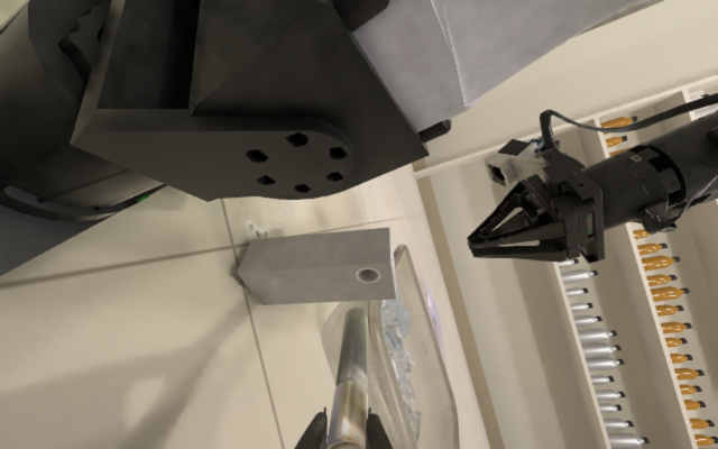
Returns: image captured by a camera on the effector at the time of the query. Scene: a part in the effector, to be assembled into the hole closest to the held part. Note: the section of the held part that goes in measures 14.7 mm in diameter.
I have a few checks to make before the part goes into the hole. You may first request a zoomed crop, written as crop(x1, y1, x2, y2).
crop(220, 229, 440, 449)
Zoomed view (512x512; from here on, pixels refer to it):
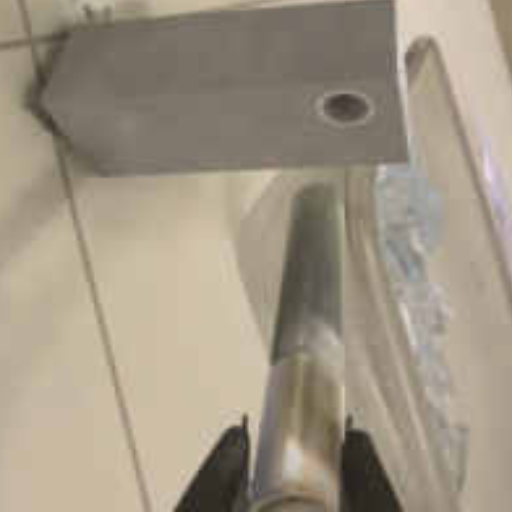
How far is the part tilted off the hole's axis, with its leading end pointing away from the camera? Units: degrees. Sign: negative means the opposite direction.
26
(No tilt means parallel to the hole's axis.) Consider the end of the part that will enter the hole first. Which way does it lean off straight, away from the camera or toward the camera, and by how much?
Away from the camera, 26°
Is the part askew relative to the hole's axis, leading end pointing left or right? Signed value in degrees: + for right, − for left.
0
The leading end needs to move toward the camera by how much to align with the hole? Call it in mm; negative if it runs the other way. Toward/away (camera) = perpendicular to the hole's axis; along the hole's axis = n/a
-4.5
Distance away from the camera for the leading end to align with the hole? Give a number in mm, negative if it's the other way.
4.5
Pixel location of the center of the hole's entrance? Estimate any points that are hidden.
[345, 108]
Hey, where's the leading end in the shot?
[318, 203]
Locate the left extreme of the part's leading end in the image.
[291, 202]
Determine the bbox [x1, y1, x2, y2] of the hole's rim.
[321, 93, 369, 122]
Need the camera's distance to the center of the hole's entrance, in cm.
21.0 cm
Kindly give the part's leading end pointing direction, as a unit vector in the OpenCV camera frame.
[0.04, -0.30, 0.95]
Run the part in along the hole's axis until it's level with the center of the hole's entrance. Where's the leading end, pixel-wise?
[325, 98]
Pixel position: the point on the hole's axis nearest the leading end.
[341, 213]
